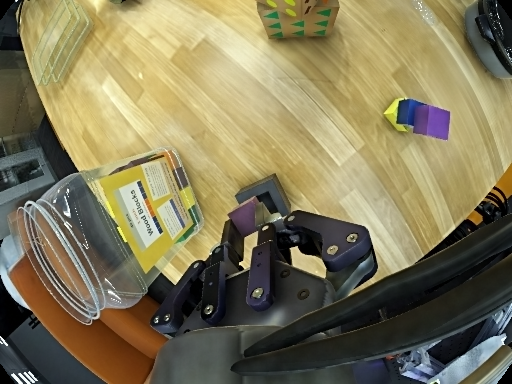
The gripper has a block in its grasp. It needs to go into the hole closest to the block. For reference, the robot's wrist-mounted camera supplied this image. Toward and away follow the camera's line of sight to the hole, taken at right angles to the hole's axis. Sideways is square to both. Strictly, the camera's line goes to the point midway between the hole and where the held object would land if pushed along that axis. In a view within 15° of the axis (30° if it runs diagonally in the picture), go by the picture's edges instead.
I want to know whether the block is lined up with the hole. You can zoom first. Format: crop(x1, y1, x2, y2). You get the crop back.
crop(220, 140, 320, 240)
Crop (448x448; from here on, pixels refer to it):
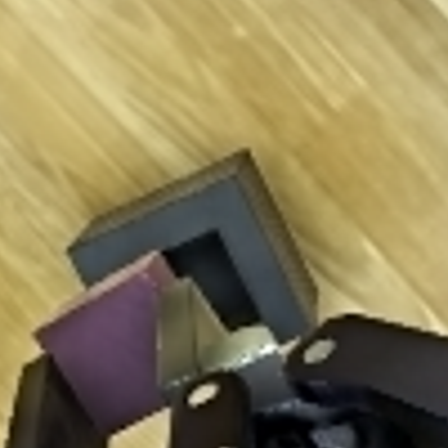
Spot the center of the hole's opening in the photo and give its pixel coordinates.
[192, 296]
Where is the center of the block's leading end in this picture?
[138, 327]
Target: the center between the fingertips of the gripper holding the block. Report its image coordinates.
[134, 366]
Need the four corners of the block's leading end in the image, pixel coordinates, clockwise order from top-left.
[58, 305], [158, 248], [218, 349], [117, 403]
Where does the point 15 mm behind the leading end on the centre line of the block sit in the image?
[128, 344]
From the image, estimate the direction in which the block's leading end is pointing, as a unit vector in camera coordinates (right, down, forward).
[0.10, -0.14, 0.99]
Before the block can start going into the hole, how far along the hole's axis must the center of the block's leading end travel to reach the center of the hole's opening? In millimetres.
Hard to tell at this size: roughly 22 to 46 mm. A closer look would settle it.
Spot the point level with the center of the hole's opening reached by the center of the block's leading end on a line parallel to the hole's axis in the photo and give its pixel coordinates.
[163, 279]
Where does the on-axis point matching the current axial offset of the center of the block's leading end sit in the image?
[169, 345]
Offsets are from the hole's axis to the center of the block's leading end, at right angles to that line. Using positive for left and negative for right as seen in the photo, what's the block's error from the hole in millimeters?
+8 mm
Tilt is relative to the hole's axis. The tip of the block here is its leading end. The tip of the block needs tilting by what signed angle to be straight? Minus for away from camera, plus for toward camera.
+12°
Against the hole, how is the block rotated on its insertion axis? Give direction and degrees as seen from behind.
Anticlockwise 4°
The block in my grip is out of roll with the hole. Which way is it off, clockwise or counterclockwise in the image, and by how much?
Counterclockwise, by 4°.
